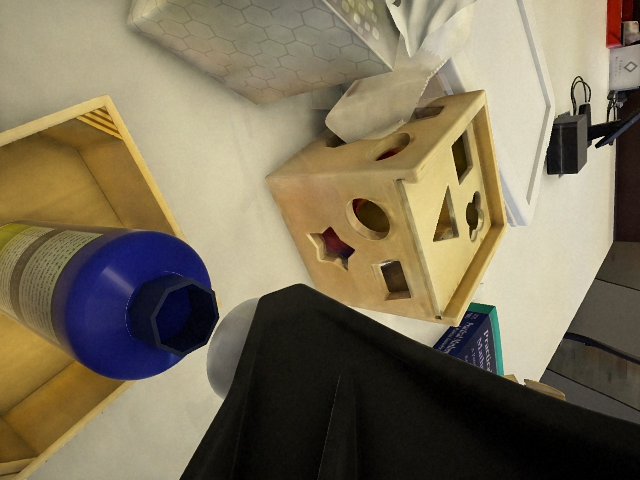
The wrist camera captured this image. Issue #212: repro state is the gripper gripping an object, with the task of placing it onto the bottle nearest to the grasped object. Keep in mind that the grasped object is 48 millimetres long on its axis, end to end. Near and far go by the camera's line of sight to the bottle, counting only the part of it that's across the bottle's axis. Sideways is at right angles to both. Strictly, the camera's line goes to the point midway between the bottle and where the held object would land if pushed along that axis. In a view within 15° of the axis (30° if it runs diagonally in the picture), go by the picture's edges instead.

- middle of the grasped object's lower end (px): [252, 349]
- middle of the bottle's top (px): [187, 317]
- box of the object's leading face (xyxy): [205, 296, 291, 402]
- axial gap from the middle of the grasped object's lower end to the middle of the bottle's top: 25 mm
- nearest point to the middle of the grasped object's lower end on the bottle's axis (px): [240, 334]
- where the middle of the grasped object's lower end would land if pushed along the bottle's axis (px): [199, 331]
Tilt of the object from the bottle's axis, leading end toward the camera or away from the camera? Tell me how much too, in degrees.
away, 1 deg
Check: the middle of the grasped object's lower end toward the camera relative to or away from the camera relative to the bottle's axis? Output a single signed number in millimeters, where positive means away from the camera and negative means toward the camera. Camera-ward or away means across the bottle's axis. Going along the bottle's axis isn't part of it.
6
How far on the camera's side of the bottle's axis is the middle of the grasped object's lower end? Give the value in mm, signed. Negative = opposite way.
-6
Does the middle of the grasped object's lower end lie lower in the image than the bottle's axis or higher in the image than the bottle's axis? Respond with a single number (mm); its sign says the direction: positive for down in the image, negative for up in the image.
3
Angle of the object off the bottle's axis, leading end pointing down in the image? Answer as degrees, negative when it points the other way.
-4
